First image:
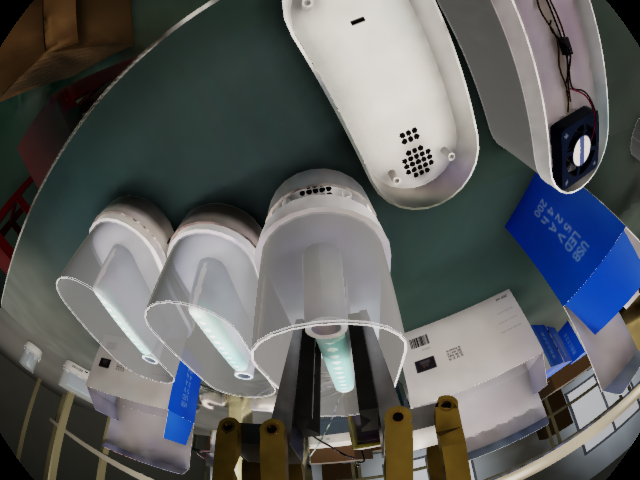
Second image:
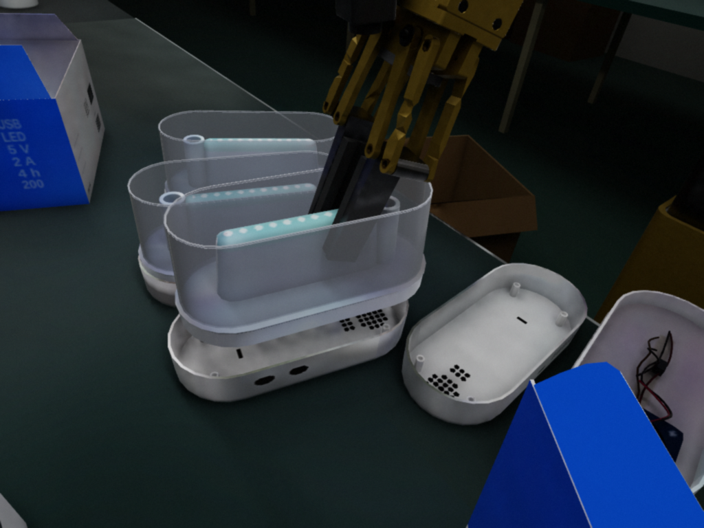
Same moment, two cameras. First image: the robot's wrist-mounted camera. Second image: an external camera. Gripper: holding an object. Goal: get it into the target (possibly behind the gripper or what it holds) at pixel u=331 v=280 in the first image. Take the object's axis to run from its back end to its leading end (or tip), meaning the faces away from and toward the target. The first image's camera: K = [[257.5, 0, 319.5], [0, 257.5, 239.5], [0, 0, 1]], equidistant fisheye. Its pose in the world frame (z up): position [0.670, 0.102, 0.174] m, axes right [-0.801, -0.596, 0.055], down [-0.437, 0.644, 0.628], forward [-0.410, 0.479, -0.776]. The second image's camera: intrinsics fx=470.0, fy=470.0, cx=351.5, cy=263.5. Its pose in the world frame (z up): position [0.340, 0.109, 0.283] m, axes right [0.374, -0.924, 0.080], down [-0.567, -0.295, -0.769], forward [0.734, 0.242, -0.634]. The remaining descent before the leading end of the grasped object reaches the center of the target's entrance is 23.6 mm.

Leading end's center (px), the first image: (332, 295)
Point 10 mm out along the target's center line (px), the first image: (332, 289)
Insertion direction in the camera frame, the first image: [-0.05, -0.63, 0.78]
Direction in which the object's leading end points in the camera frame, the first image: [-0.04, -0.65, 0.76]
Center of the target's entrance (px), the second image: (296, 313)
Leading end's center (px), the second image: (308, 287)
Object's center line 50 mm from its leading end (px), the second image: (308, 230)
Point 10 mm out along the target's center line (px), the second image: (296, 304)
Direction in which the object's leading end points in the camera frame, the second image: [-0.06, 0.78, 0.63]
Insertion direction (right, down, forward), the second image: [-0.08, 0.77, 0.63]
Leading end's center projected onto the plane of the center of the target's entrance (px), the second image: (307, 310)
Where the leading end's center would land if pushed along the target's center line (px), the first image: (329, 273)

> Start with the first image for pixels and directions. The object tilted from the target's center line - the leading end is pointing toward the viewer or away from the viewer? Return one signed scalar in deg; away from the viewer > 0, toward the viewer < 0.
-1

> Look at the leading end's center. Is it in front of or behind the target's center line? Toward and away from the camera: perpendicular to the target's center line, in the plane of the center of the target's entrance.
In front

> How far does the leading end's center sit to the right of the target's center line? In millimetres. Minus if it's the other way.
-0.6

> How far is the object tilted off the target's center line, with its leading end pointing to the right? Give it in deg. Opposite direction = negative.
1

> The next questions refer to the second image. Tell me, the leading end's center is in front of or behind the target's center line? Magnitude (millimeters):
Behind, 3.2 mm

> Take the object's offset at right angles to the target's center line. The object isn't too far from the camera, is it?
Yes, it is.
